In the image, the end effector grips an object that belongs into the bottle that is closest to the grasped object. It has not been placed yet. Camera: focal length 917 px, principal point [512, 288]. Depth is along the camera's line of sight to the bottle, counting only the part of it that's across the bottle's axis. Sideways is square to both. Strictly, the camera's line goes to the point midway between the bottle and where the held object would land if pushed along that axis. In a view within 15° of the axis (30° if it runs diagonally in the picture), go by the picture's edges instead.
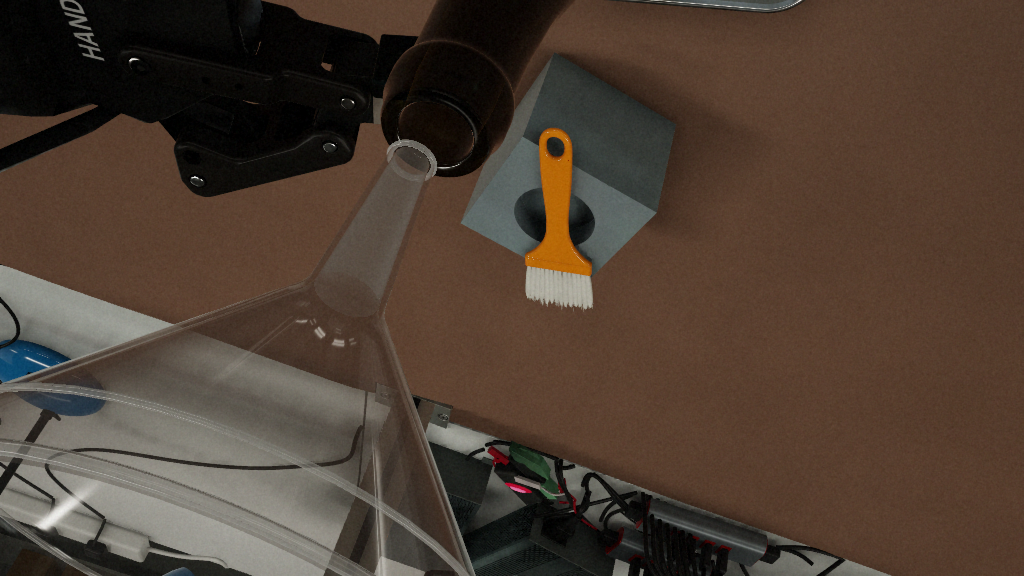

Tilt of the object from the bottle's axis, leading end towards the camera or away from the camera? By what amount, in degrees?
0 degrees
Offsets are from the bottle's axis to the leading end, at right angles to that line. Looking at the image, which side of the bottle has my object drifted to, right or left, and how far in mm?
Left, 2 mm
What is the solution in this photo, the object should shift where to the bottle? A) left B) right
B
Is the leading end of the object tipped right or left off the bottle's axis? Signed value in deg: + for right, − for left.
+1
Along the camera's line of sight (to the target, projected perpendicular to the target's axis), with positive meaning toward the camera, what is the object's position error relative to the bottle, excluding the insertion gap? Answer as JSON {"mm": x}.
{"mm": 4}
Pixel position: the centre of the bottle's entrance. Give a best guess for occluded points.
[434, 135]
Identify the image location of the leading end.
[413, 158]
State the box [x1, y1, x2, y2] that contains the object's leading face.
[387, 137, 438, 178]
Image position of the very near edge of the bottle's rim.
[447, 108]
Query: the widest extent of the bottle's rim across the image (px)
82 px
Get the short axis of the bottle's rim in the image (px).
58 px
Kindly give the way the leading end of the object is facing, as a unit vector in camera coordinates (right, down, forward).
[0.26, -0.74, 0.62]
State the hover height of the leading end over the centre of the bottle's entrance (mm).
14 mm
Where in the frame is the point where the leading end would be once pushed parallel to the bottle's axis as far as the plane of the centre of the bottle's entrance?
[431, 119]
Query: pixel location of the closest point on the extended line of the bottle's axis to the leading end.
[416, 174]
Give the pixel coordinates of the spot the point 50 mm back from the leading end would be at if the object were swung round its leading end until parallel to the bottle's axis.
[334, 323]
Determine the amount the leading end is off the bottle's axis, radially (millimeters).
5 mm
